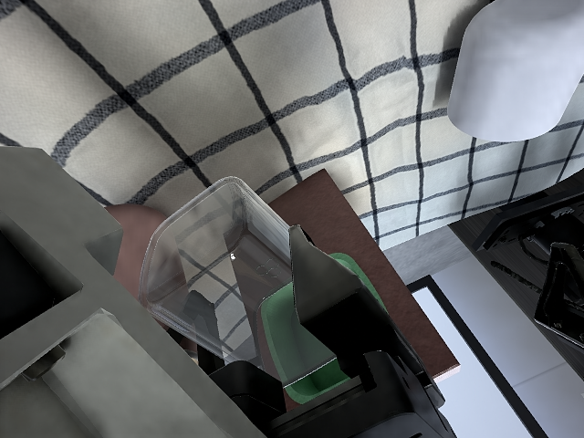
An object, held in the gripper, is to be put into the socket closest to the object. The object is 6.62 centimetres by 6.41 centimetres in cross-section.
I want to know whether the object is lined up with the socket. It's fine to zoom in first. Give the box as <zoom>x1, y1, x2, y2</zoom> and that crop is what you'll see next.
<zoom>130, 88, 480, 438</zoom>
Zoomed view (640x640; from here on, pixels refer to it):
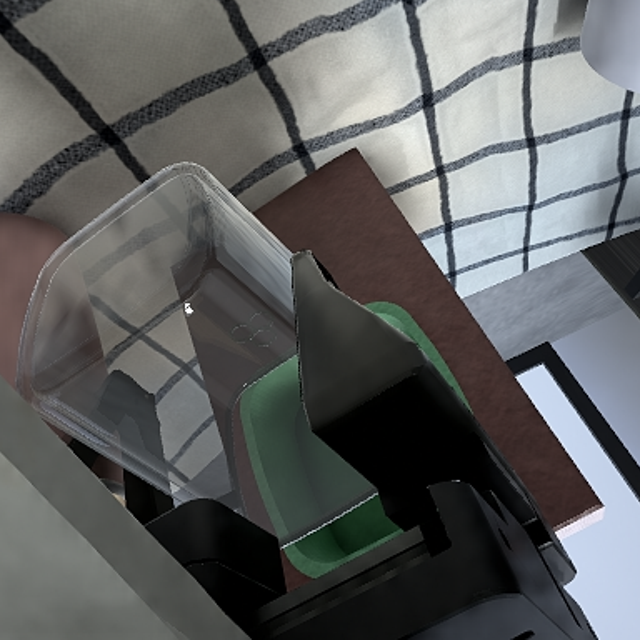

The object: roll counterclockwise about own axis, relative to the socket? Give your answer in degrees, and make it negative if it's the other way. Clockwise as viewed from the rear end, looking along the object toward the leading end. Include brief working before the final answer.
Across its leading end, its midline runs from (231, 474) to (395, 372)
Matched to the socket, that would run from (231, 473) to (396, 372)
So it's rolled about 1° counterclockwise
Answer: 1

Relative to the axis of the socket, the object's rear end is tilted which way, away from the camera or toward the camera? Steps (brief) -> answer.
Leading end at (311, 424)
50 mm back along its center line: (217, 350)
If it were straight, that would be at (232, 388)
The difference has a component of 34.5 px away from the camera
At about 3.01 px/mm, that's 34.5 / 3.01 = 11.5 mm
Its rear end leans asin(11.5 / 50) = 13° that way, so its leading end points toward the camera
Answer: Away

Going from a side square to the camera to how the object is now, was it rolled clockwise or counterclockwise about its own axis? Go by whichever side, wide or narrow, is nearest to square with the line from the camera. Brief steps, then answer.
Across its leading end, its midline runs from (231, 474) to (395, 372)
Square to the camera, that would run from (248, 513) to (368, 343)
So it's rolled about 29° clockwise
Answer: Clockwise

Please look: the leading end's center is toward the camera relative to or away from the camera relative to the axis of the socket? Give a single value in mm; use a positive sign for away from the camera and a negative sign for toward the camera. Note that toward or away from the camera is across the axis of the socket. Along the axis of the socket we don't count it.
8.9

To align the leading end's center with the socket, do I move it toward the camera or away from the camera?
Toward

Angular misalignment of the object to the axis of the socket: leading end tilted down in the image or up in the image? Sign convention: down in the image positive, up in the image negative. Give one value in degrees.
8

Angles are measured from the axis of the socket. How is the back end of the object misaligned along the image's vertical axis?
Tilted up
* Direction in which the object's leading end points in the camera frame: [0.54, 0.61, 0.59]
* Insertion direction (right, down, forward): [0.43, 0.45, 0.78]
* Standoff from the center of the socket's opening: 9.6 mm
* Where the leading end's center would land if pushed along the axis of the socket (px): (322, 429)
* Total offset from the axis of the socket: 10.1 mm
